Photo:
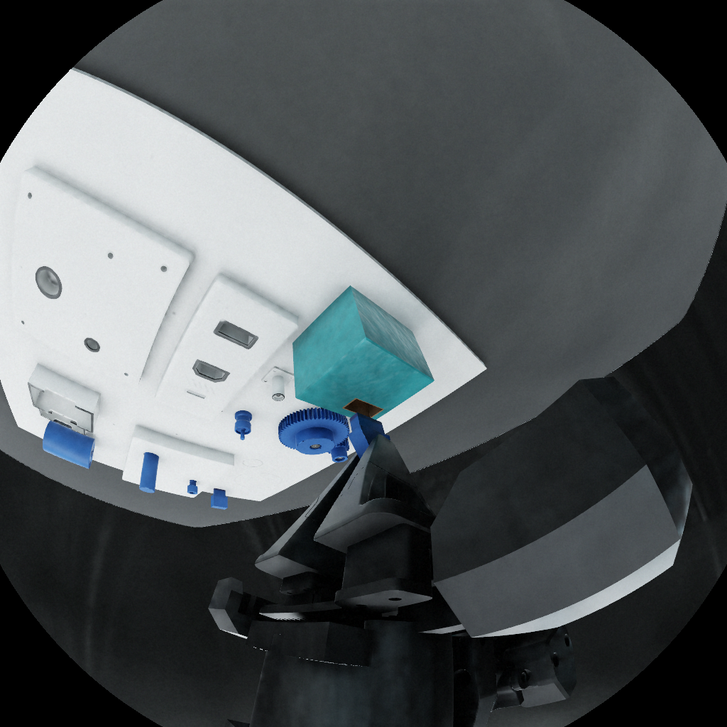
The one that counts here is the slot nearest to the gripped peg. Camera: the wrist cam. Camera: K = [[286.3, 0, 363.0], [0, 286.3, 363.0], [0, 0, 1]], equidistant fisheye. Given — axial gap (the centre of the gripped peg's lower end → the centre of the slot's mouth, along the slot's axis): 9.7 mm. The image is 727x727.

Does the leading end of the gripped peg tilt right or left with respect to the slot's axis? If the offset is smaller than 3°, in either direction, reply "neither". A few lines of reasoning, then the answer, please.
Leading end at [365, 420]
10 mm back along its center line: [369, 435]
If it were straight, that would be at [369, 436]
The difference has a component of 0.0 px left
At about 1.91 px/mm, that's 0.0 / 1.91 = 0.0 mm
Its tail end leans asin(0.0 / 10) = 0° that way
Answer: neither
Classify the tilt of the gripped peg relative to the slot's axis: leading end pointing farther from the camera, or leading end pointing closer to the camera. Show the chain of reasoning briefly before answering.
If it were straight, the gripped peg would be seen about 61° from end-on
It's seen about 54° from end-on
Its tail end leans 61 - 54 = 7° closer to the camera, so its leading end points farther from the camera
Answer: farther
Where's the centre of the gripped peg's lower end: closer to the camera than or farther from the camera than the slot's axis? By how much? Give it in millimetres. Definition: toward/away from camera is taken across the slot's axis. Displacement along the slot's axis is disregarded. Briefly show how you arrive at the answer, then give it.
Leading end at [365, 420], slot at [363, 408]
Gap along the axis ≈ 9.7 mm
Pushed straight in, it lands at [362, 405]
Its miss has a component of 3.2 px closer to the camera
Scale that way ≈ 0.91 px/mm
Offset = 3.2 / 0.91 = 3.5 mm
Answer: 3.5 mm closer
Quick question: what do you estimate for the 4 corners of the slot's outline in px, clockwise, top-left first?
[343, 408], [356, 398], [382, 409], [370, 417]
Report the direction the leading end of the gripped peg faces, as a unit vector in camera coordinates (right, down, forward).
[-0.18, -0.66, 0.73]
